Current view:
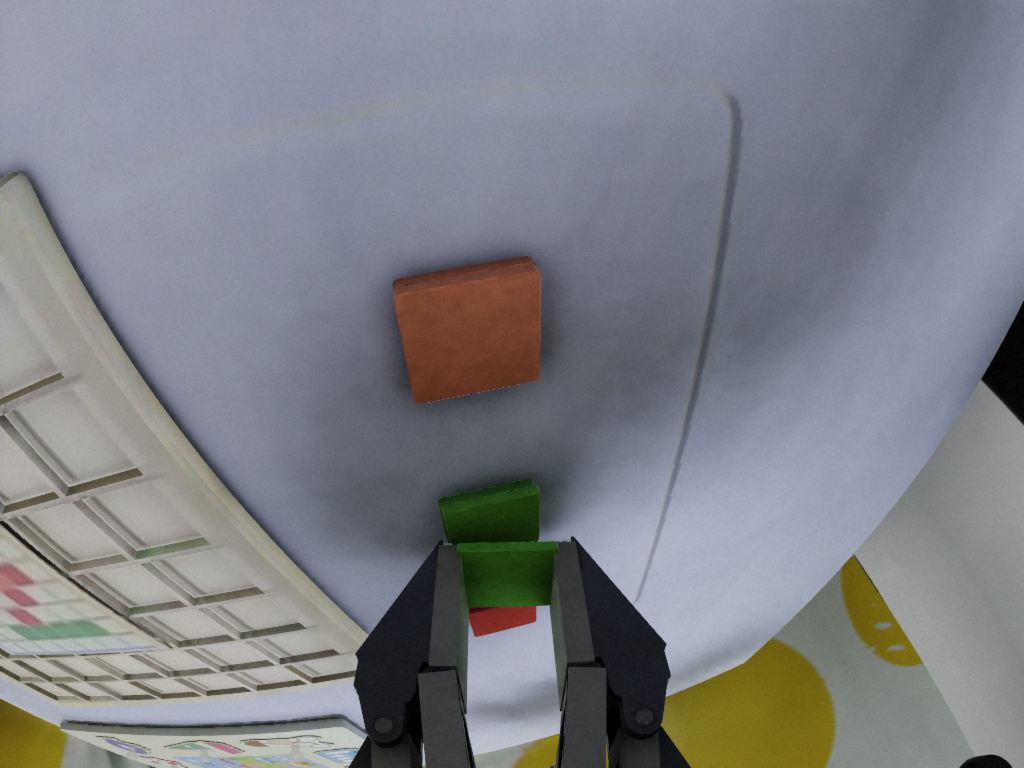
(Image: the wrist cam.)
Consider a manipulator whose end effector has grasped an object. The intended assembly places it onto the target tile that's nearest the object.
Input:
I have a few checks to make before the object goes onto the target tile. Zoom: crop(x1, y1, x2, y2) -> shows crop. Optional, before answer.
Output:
crop(420, 440, 640, 660)
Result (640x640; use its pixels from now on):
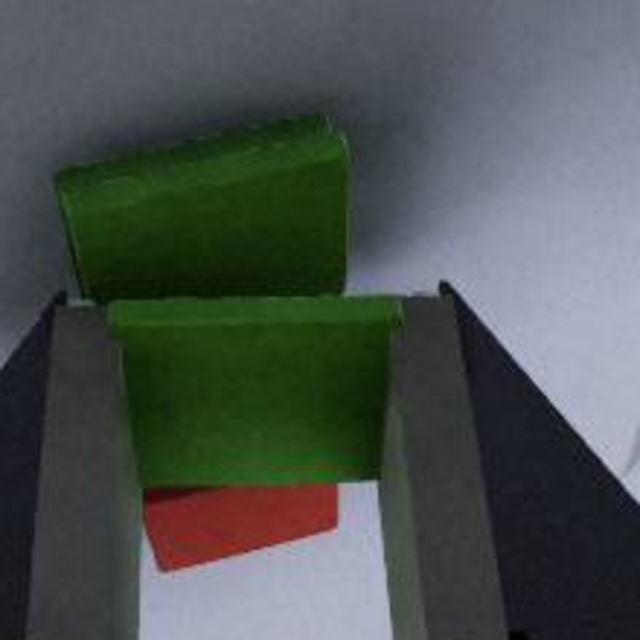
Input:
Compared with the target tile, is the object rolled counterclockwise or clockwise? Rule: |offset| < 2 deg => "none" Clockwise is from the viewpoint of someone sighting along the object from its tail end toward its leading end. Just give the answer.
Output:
Clockwise
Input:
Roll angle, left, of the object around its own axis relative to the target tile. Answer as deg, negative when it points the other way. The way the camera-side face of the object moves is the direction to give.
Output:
-4
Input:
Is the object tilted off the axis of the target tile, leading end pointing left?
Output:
No
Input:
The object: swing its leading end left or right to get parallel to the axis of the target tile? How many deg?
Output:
Left, 11 deg
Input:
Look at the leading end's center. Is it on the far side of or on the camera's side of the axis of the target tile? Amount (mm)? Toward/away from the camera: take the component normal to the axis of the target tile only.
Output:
Far side, 5.7 mm
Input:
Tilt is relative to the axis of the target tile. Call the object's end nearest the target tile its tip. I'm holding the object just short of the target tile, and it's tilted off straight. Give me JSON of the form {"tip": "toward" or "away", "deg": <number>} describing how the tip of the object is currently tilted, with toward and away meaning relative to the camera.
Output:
{"tip": "away", "deg": 13}
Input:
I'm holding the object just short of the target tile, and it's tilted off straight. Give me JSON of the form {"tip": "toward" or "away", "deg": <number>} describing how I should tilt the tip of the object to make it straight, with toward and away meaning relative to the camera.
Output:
{"tip": "toward", "deg": 13}
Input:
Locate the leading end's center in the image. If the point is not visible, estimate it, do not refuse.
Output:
(253, 385)
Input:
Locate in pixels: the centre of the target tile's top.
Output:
(218, 261)
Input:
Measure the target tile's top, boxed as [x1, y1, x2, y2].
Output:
[66, 151, 353, 356]
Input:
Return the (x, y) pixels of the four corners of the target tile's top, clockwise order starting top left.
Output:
(66, 216), (353, 151), (347, 297), (99, 356)
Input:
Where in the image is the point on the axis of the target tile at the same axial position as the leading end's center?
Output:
(247, 358)
